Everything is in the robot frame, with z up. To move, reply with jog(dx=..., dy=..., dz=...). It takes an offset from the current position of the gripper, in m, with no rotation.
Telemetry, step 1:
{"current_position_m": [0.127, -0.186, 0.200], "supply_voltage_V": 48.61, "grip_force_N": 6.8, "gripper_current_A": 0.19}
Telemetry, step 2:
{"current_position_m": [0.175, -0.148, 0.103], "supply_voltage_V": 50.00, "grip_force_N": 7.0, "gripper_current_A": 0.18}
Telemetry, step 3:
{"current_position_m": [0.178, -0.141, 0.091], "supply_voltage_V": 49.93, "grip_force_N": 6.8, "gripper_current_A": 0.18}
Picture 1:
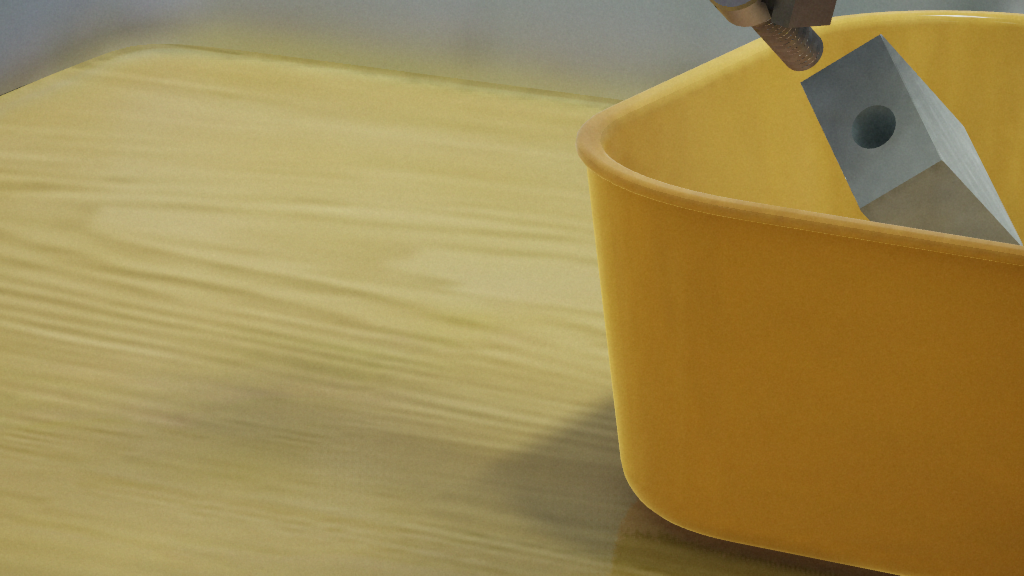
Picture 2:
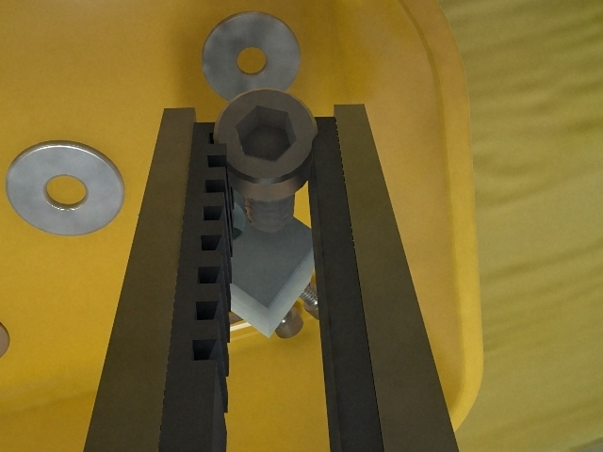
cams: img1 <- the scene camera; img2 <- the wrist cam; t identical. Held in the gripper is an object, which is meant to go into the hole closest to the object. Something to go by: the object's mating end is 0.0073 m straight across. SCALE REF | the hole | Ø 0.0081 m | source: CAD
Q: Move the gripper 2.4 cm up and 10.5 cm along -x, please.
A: jog(dx=-0.105, dy=0.000, dz=0.024)
